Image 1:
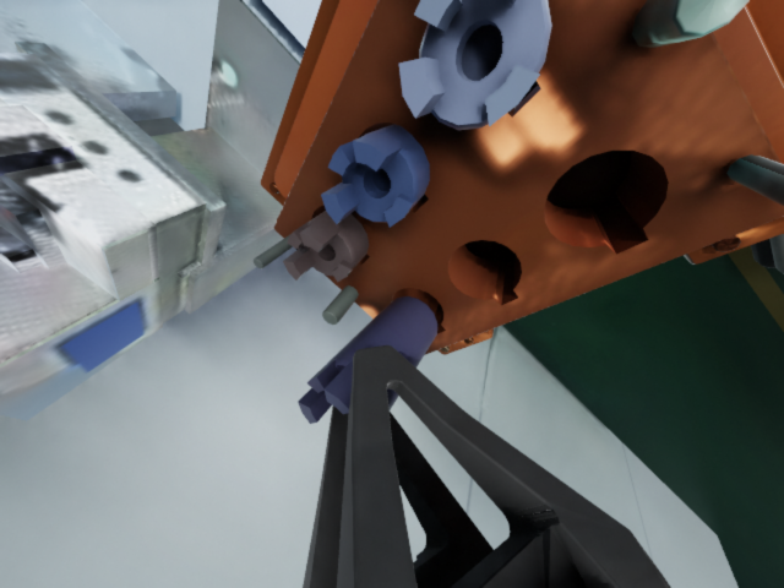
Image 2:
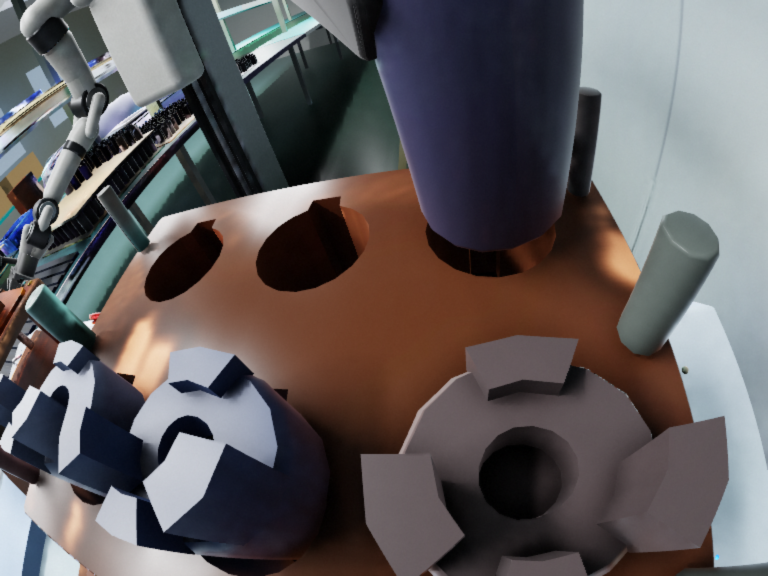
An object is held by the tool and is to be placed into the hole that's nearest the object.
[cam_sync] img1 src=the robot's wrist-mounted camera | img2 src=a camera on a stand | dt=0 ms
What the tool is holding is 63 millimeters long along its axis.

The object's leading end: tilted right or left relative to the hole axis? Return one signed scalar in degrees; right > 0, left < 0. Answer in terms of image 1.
9

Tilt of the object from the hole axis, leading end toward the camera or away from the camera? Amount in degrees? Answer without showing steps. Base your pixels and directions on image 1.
Away, 7 degrees

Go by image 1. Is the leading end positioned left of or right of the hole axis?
Left

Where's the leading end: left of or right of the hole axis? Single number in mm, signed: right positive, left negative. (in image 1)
-2.1

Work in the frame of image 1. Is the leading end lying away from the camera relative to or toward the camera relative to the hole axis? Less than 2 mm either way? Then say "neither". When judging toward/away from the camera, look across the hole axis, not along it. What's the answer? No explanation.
neither

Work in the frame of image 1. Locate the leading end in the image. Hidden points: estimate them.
(411, 320)

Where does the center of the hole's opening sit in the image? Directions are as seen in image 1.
(419, 312)

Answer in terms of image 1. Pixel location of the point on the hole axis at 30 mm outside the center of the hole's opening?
(399, 356)

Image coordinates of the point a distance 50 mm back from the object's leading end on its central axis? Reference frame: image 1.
(352, 391)

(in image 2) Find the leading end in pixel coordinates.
(492, 198)

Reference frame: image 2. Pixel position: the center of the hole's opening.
(489, 220)

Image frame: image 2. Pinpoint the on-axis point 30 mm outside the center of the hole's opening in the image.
(482, 90)

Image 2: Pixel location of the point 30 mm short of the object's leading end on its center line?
(480, 64)

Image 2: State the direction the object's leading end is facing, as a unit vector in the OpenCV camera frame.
[0.26, 0.47, 0.84]

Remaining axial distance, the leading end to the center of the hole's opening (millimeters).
7.6 mm

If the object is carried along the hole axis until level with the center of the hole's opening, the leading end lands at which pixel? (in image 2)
(492, 226)

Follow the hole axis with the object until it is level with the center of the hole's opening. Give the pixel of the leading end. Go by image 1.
(416, 310)

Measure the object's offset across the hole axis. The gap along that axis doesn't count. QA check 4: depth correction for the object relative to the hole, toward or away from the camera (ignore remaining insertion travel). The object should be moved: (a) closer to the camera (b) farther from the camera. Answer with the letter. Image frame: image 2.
b

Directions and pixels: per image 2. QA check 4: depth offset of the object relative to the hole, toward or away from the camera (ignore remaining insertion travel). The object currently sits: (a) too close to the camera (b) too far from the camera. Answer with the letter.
a
